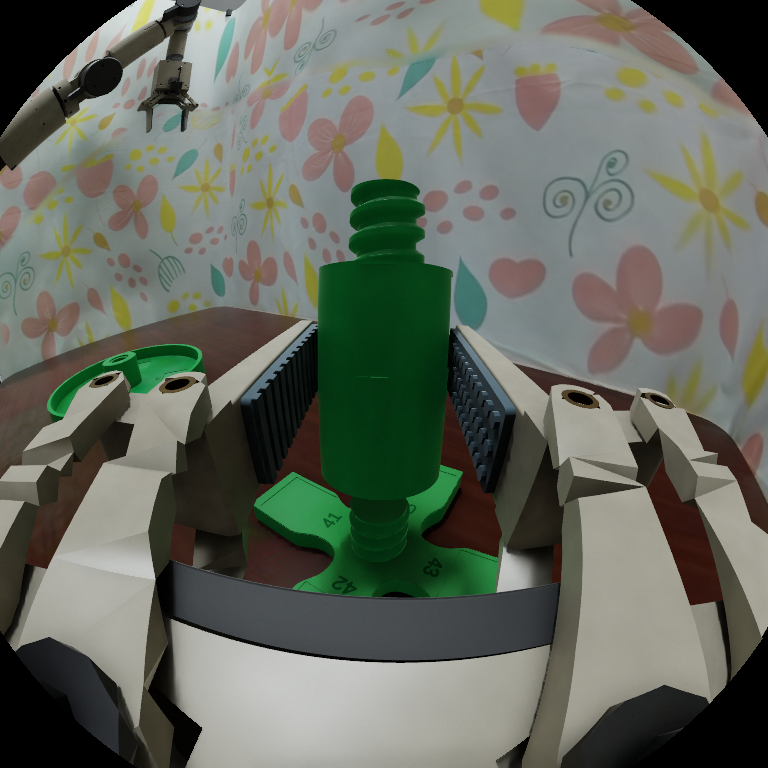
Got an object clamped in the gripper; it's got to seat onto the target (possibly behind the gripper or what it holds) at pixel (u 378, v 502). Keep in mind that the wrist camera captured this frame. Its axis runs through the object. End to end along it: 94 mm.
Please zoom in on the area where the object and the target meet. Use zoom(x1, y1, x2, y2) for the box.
zoom(190, 230, 520, 560)
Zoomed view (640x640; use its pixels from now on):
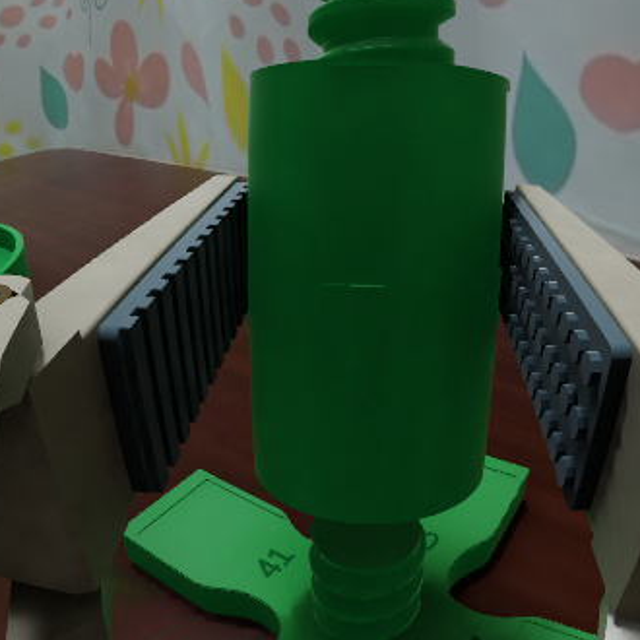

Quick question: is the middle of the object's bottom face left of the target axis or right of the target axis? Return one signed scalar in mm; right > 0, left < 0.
0.6

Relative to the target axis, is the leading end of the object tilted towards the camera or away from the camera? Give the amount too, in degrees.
towards, 12°

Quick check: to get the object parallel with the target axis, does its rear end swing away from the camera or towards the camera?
towards

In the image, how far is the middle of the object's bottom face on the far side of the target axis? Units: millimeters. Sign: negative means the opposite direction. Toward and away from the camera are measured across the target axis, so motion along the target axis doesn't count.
2.5

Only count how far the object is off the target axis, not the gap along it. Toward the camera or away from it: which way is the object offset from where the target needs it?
Away
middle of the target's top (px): (365, 528)
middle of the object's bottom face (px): (369, 460)
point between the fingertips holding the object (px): (375, 237)
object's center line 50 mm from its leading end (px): (377, 182)
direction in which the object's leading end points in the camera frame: [-0.03, 0.97, 0.22]
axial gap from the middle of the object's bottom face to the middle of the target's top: 15.5 mm
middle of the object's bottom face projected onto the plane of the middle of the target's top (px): (368, 519)
